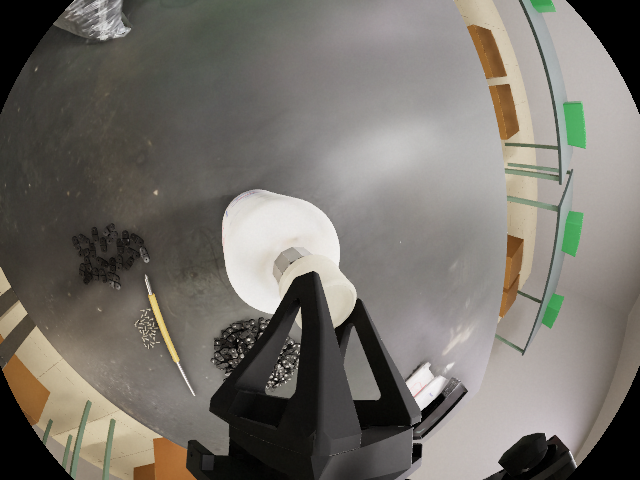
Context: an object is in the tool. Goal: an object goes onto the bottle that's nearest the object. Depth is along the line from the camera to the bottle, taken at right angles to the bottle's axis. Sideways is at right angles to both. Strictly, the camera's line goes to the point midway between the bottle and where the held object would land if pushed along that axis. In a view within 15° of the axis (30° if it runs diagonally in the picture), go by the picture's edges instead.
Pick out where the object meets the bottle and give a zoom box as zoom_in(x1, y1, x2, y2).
zoom_in(250, 250, 360, 360)
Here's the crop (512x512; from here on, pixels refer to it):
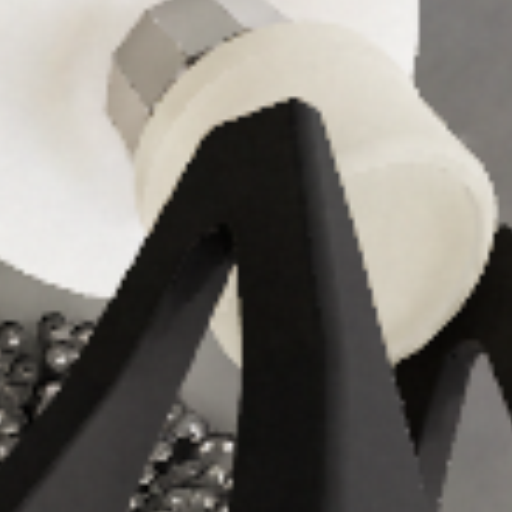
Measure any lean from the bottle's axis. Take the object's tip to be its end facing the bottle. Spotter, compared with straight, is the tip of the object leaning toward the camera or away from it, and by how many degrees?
Toward the camera, 8.1°
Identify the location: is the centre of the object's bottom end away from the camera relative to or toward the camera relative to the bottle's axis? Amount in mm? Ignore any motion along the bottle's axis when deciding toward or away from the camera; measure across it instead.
0 mm
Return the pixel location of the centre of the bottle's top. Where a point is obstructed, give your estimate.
(257, 141)
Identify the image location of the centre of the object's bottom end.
(275, 156)
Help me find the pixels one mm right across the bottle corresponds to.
7.4
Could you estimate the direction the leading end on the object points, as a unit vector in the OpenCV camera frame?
[-0.43, -0.40, 0.81]
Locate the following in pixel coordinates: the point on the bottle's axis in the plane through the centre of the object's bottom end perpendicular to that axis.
(273, 159)
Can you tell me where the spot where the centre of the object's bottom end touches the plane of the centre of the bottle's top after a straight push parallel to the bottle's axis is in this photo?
(259, 138)
